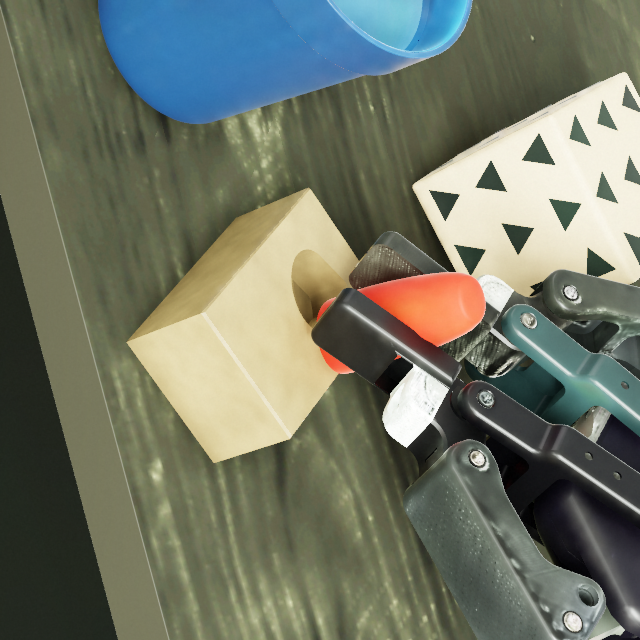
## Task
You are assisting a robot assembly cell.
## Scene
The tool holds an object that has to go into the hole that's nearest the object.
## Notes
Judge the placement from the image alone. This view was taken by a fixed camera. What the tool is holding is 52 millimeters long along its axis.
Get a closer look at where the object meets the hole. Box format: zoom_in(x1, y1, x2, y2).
zoom_in(230, 170, 560, 500)
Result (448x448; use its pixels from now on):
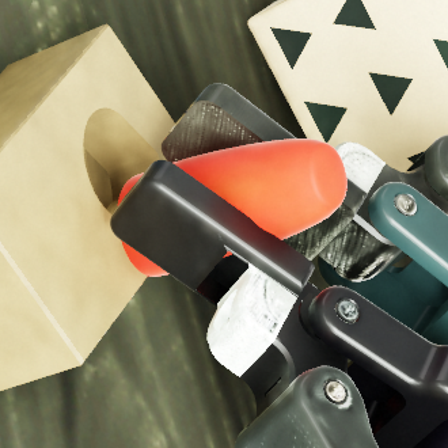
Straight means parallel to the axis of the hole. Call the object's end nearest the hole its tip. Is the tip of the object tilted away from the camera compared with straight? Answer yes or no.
yes
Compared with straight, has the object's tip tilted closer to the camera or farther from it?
Farther from the camera.
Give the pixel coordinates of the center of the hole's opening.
(121, 164)
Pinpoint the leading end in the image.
(152, 226)
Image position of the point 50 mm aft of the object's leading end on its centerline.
(332, 175)
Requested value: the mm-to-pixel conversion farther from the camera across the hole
3.2
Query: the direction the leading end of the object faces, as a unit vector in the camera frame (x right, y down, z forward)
[-0.68, 0.20, 0.71]
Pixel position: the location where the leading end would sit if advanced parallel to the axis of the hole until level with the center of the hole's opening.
(148, 227)
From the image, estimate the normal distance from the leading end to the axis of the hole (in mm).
14 mm
